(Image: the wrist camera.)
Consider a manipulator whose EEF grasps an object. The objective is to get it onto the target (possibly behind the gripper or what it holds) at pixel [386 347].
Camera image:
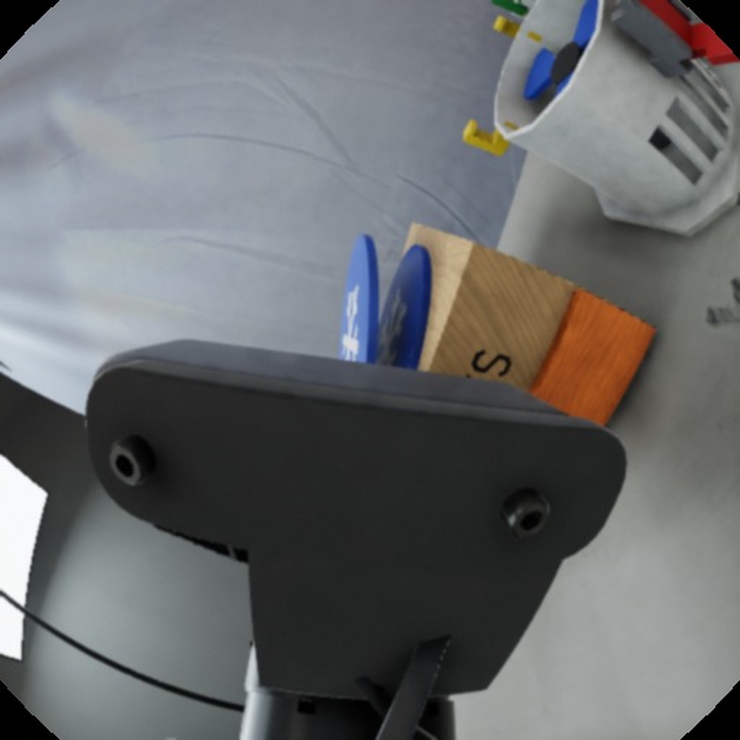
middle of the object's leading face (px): (356, 343)
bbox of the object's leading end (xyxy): [343, 235, 379, 452]
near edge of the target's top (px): (411, 353)
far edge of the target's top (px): (373, 345)
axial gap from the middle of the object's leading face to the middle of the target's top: 21.4 mm
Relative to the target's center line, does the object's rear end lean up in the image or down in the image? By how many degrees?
down, 9°
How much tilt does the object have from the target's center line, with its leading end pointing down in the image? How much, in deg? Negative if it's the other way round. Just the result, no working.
-9
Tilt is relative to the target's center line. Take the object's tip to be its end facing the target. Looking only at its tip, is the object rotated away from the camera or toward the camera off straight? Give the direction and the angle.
Away from the camera, 4°
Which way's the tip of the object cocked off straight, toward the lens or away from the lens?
Away
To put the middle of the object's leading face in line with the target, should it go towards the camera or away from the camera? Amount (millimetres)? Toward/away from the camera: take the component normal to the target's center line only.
Hard to tell from this view: probably between 7.0 mm towards and 18.0 mm away. I'd look again from closer, or from another side.
